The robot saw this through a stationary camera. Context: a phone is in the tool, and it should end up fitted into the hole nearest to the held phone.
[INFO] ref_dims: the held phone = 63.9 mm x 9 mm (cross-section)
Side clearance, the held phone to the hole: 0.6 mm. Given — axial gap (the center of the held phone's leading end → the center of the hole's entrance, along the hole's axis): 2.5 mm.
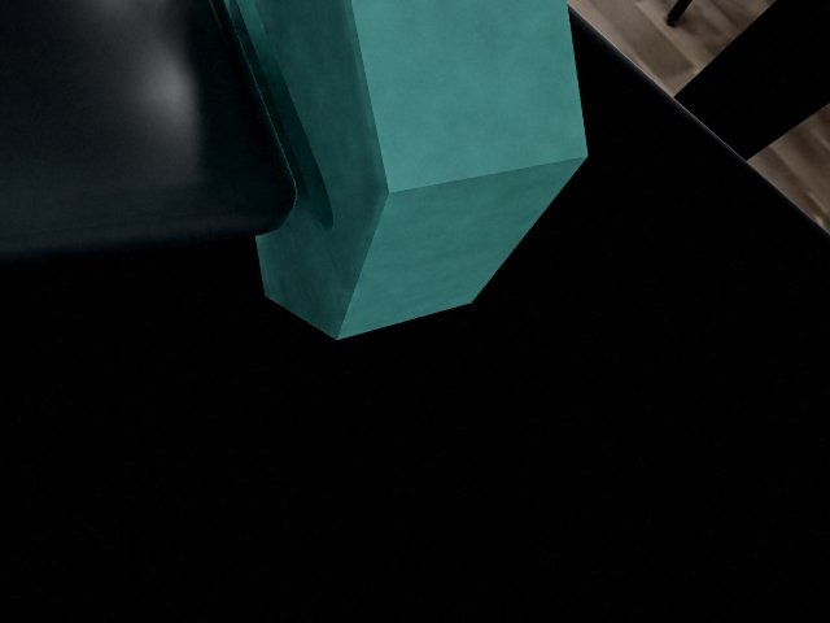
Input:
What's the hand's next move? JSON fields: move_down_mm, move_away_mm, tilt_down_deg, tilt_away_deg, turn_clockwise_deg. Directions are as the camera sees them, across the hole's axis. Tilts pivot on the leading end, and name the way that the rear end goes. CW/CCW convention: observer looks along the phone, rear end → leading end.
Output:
{"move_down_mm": -0.6, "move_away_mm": -7.5, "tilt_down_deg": 5, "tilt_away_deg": 6, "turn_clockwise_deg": 0}
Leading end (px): [254, 86]
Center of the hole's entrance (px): [275, 81]
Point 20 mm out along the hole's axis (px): [160, 92]
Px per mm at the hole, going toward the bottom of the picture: 5.9
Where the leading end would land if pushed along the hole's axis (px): [267, 85]
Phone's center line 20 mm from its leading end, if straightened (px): [144, 97]
